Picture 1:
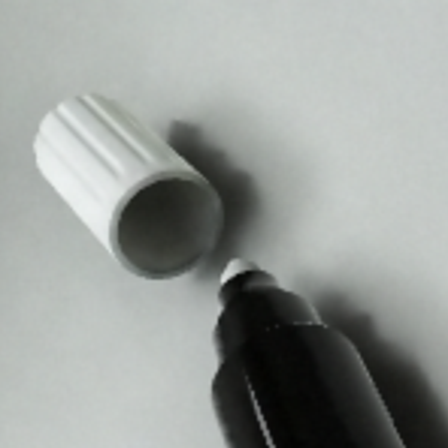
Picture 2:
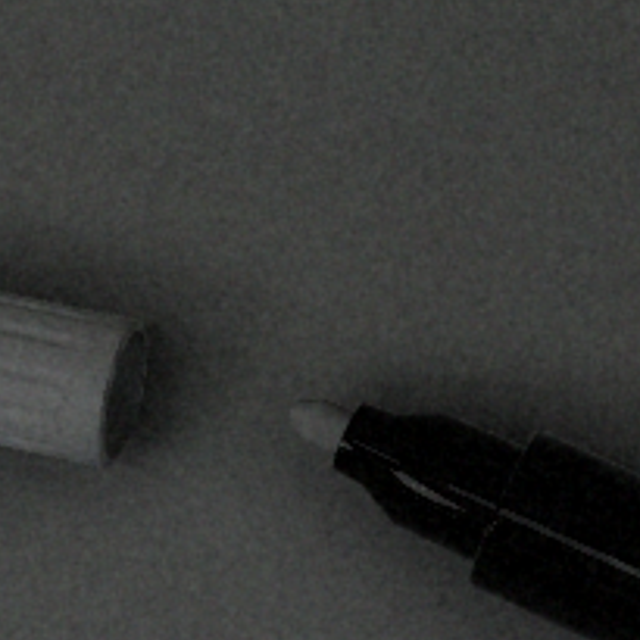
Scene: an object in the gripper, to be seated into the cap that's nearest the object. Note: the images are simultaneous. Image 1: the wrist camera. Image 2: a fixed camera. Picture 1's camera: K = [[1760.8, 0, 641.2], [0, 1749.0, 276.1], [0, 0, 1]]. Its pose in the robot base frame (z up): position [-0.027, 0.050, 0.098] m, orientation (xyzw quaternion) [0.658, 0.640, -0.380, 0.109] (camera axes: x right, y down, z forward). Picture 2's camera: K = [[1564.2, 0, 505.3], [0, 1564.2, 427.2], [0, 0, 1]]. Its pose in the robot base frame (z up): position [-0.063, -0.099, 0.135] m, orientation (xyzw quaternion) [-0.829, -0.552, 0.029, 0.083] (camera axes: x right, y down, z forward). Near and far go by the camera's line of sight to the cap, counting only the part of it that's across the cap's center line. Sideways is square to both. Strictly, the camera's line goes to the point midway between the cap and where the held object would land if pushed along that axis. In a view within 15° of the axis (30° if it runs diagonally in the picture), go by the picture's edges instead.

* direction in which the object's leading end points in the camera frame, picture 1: [-0.40, -0.56, 0.72]
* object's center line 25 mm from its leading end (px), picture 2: (543,524)
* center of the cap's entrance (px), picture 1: (167,226)
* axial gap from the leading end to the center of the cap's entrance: 14 mm
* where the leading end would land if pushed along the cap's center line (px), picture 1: (186,215)
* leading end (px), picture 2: (288,408)
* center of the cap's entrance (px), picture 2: (125,394)

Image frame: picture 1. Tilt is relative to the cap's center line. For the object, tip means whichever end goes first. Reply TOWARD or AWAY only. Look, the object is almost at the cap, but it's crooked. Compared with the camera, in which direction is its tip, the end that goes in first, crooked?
TOWARD

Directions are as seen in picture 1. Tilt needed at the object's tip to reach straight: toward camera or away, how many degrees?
Away, 2°
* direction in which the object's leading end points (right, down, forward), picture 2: [-0.91, -0.41, 0.08]
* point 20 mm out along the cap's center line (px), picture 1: (238,298)

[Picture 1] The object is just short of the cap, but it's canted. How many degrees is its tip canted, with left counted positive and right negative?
-13°
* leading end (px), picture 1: (235,264)
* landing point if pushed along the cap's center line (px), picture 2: (133,375)
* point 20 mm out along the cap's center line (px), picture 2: (347,442)
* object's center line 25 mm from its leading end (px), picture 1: (297,407)
